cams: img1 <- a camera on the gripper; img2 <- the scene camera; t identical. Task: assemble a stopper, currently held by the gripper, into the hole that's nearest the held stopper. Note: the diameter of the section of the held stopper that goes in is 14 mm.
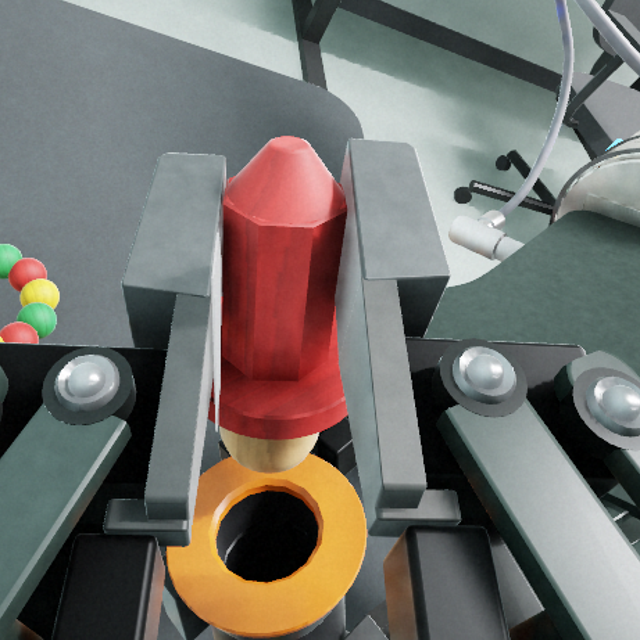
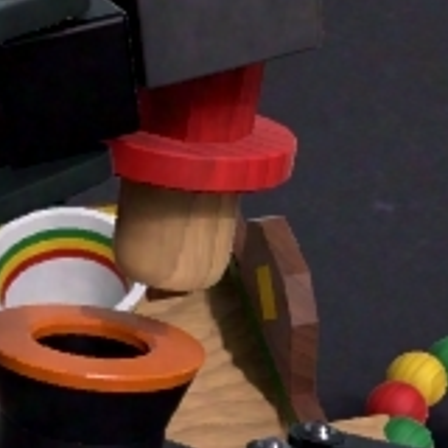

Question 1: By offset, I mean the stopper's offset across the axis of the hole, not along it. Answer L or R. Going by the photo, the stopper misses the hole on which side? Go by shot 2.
R
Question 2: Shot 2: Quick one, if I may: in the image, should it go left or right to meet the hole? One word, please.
left
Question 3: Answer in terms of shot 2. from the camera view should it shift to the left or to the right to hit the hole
to the left
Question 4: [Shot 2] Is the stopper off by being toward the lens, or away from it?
Away from the lens, 1.7 mm.
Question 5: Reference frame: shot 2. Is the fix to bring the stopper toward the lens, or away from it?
Toward the lens, 1.7 mm.
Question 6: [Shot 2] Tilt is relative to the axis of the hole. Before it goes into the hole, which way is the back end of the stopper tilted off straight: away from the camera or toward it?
The back end is tilted 8° toward the camera.
